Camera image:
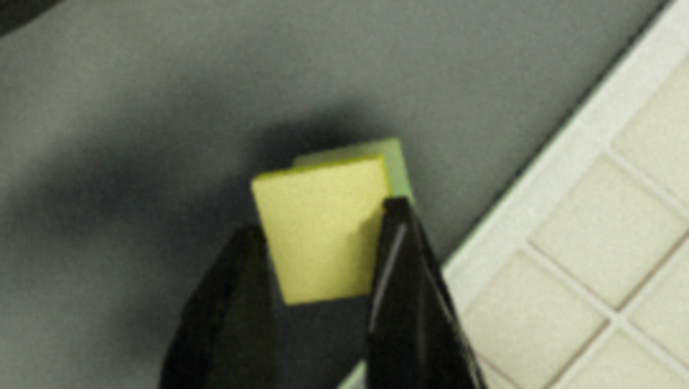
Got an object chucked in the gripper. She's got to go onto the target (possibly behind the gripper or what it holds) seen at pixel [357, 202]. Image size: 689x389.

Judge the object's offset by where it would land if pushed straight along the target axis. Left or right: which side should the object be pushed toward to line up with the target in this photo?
right

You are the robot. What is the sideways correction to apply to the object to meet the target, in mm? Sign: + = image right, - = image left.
+3 mm

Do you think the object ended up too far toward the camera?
Yes

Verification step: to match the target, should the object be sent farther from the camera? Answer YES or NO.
YES

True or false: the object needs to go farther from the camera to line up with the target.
True

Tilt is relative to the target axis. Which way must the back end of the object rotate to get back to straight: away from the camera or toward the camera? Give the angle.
Toward the camera, 6°
